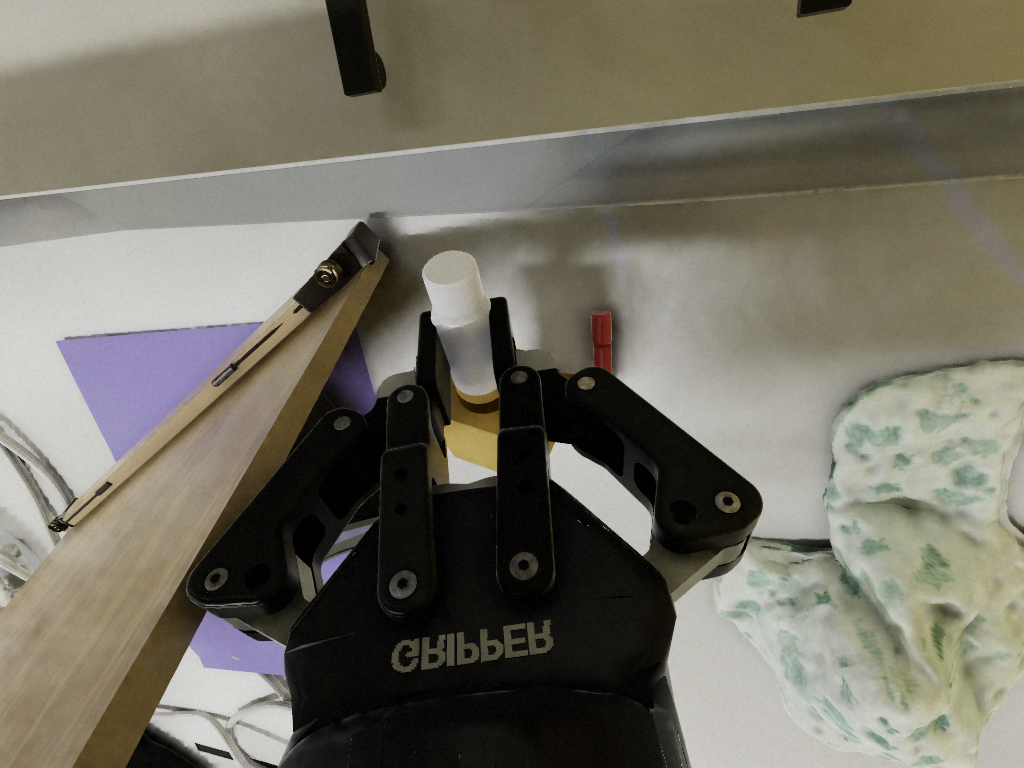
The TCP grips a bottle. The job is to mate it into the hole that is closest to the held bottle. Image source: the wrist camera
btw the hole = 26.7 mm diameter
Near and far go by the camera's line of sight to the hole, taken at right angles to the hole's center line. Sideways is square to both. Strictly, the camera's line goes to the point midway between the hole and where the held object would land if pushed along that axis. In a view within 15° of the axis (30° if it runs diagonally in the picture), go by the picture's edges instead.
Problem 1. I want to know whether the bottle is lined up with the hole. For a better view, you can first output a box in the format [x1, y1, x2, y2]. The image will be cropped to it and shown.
[350, 220, 570, 440]
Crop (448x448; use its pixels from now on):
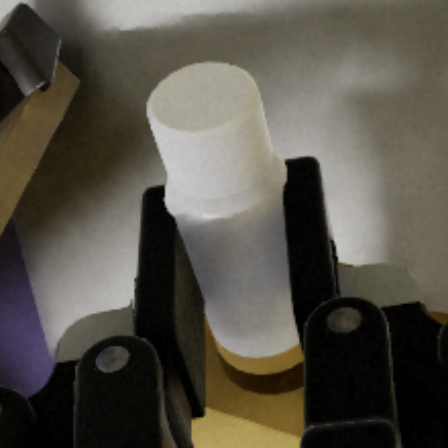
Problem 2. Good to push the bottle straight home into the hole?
No. Swing the bottle's tail end 7° left, pivoting on its leading end. Then guide it straight in.
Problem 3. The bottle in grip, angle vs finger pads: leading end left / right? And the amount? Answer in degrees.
0°
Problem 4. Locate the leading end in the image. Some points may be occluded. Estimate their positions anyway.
(270, 335)
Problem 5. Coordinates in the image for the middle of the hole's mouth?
(280, 337)
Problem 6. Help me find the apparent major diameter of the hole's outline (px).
133 px
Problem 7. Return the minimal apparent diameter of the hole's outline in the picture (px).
104 px
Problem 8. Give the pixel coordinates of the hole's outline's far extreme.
(257, 292)
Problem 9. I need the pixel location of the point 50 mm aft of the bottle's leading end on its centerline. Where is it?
(218, 156)
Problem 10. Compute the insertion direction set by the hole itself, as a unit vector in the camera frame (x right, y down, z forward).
[0.25, 0.55, 0.80]
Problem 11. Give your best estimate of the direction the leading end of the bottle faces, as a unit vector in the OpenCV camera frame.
[0.12, 0.58, 0.80]
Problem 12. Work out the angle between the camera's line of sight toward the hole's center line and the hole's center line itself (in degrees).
38°
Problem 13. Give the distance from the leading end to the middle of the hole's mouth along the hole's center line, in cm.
0.17 cm
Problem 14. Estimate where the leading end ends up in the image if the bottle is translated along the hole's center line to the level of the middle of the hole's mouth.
(272, 339)
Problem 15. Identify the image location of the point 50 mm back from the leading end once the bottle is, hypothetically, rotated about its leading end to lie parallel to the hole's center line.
(179, 167)
